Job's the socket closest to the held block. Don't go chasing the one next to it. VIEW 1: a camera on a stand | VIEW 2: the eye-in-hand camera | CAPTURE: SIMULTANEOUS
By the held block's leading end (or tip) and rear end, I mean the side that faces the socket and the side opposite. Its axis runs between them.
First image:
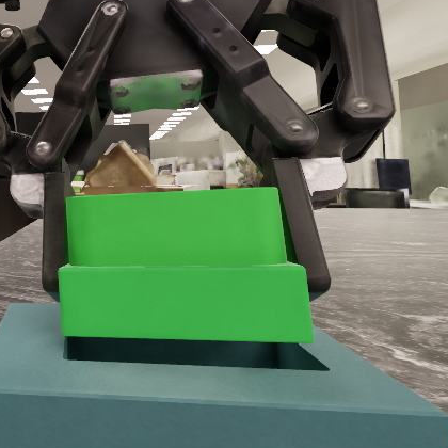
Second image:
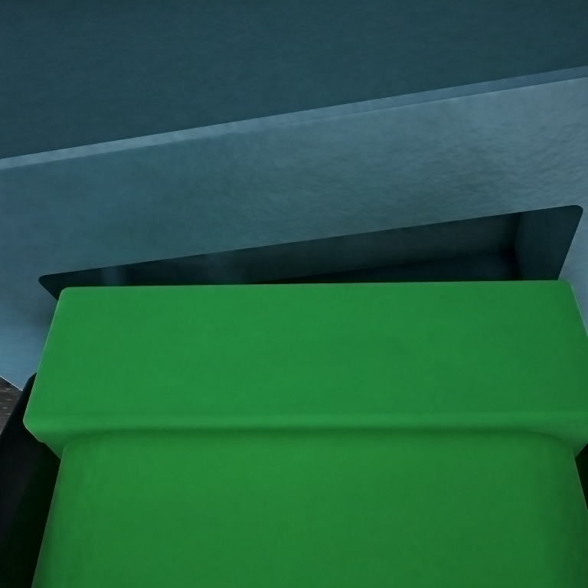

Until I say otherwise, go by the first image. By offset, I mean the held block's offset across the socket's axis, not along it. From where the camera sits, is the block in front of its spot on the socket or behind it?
in front

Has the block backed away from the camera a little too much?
No

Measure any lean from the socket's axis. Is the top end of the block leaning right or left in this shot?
Left.

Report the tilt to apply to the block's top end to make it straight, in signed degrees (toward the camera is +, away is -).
+5°

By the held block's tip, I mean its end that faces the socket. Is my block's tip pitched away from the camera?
No.
